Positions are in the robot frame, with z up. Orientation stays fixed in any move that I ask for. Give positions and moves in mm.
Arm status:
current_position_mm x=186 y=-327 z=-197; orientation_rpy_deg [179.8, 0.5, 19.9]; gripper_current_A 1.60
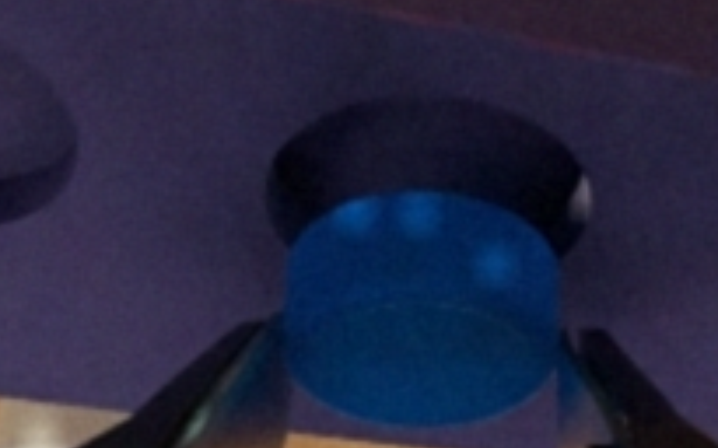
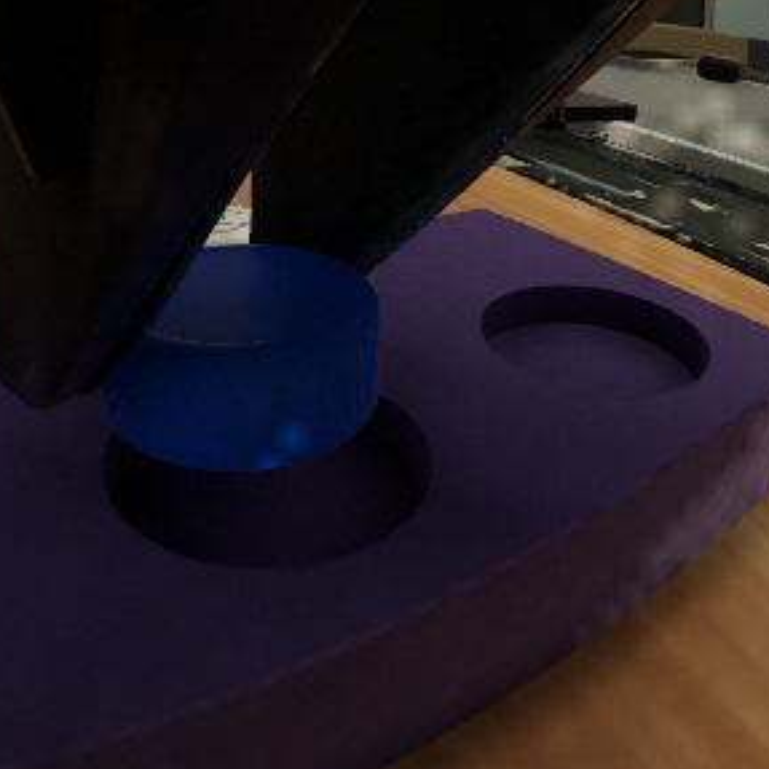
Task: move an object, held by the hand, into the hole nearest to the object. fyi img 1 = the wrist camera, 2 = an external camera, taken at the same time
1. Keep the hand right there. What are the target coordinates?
x=186 y=-327 z=-197
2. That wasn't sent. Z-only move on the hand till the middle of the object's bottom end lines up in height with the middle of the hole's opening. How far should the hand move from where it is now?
x=0 y=0 z=-6
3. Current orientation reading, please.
[179.8, 0.5, 19.9]
